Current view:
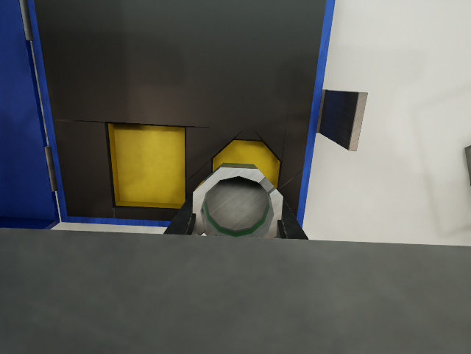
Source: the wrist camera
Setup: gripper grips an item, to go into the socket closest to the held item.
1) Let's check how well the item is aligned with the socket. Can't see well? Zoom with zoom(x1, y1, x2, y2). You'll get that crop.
zoom(190, 120, 340, 270)
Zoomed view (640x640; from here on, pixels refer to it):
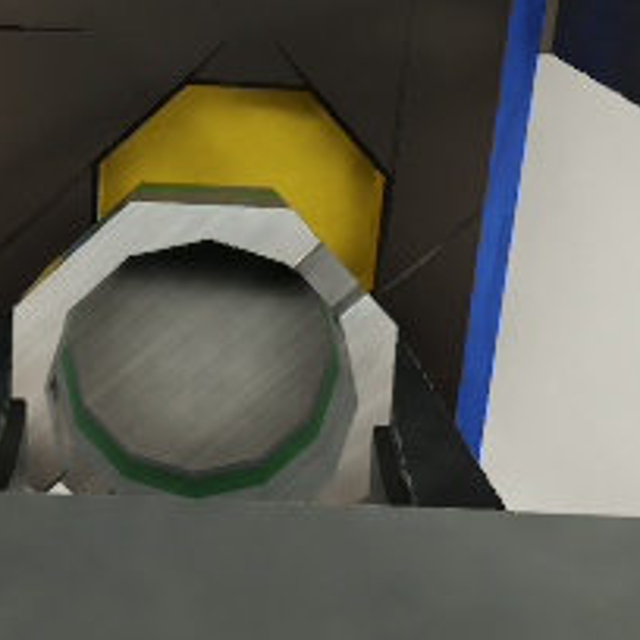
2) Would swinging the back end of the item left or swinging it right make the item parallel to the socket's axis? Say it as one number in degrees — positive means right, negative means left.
-1
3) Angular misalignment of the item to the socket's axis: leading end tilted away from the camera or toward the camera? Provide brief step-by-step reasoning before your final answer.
Leading end at [199, 340]
30 mm back along its center line: [201, 395]
If it were straight, that would be at [199, 449]
The difference has a component of 50.7 px toward the camera
At about 8.31 px/mm, that's 50.7 / 8.31 = 6.1 mm
Its back end leans asin(6.1 / 30) = 12° that way, so its leading end points away from the camera
Answer: Away
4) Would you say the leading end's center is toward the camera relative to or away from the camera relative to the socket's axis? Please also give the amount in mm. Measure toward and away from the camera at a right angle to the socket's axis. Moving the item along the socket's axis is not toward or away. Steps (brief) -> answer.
Leading end at [199, 340], socket at [237, 230]
Gap along the axis ≈ 27.0 mm
Pushed straight in, it lands at [199, 270]
Its miss has a component of 38.0 px away from the camera
Scale that way ≈ 6.16 px/mm
Offset = 38.0 / 6.16 = 6.2 mm
Answer: Away, 6.2 mm
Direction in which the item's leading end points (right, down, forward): [0.00, -0.12, 0.99]
